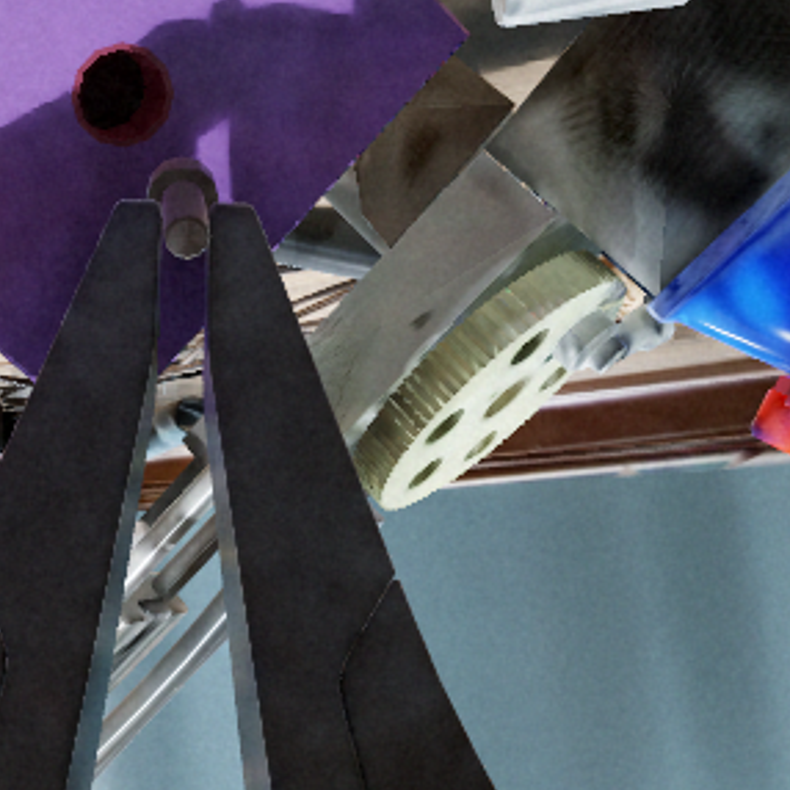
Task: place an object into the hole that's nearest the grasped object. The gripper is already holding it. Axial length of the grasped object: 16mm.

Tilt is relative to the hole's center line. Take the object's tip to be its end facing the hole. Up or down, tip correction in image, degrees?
Down 6°
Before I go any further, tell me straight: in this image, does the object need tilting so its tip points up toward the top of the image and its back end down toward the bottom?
No
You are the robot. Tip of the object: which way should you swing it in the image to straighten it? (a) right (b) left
b
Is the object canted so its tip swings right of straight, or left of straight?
Right
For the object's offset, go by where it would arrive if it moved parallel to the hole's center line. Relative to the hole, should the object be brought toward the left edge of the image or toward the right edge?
It should be brought toward the left edge.
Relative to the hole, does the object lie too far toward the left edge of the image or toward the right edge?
It lies too far toward the right edge.
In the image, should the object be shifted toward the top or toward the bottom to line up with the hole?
Toward the top
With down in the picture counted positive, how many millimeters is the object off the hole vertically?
8 mm
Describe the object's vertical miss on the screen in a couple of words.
Too far down
